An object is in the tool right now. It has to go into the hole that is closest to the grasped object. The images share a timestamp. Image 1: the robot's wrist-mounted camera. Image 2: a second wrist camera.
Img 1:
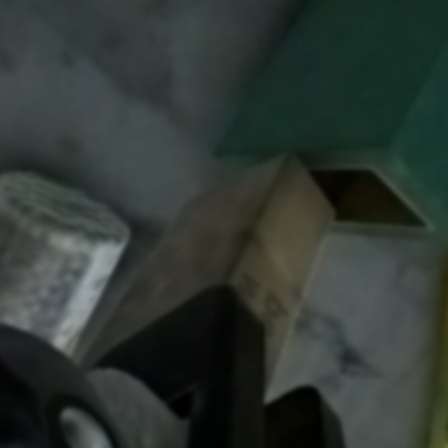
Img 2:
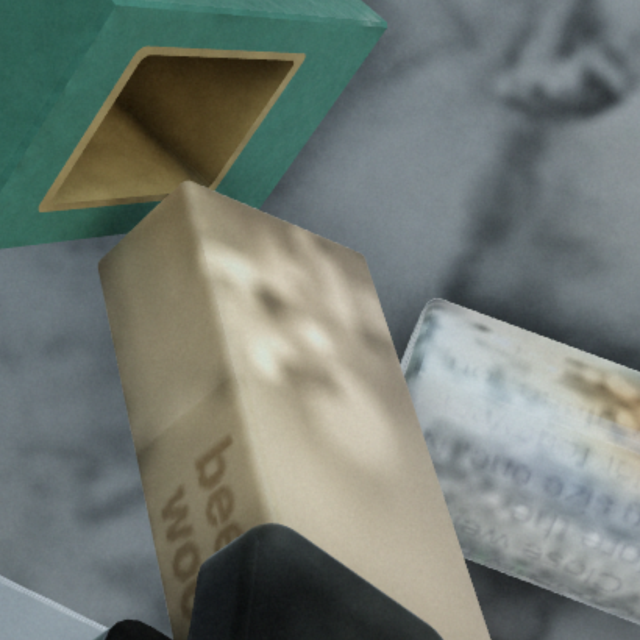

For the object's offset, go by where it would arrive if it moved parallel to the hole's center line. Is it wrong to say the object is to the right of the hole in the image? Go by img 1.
Yes
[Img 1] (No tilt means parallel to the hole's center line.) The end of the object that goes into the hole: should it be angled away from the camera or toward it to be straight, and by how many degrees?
Toward the camera, 32°
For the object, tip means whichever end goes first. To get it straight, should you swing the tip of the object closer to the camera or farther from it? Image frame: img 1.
closer
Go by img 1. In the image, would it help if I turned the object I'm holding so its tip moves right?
Yes
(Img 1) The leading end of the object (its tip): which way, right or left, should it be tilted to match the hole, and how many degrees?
Right, 4°
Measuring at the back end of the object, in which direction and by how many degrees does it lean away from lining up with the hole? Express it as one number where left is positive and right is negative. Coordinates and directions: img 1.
-4°
